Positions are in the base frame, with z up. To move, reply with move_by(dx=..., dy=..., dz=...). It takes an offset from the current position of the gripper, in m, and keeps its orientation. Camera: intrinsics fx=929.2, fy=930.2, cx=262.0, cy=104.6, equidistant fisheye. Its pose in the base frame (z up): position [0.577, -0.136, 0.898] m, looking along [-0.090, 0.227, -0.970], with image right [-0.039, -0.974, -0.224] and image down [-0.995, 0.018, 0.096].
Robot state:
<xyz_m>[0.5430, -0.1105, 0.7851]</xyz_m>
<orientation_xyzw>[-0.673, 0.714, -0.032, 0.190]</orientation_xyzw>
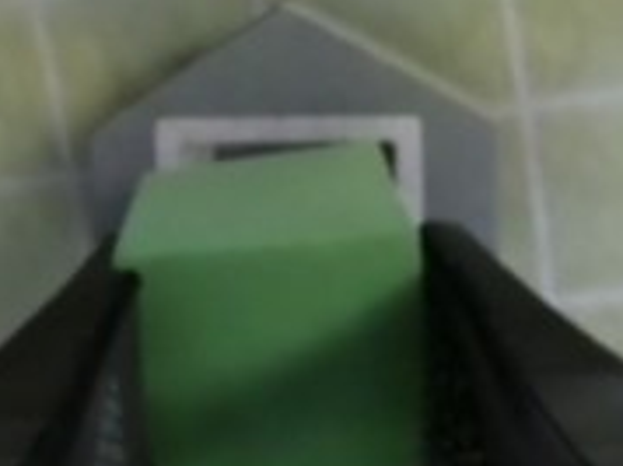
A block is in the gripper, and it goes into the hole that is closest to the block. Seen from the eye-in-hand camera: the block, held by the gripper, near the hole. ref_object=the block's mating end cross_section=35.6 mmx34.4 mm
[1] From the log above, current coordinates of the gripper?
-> [0.5430, -0.1105, 0.7851]
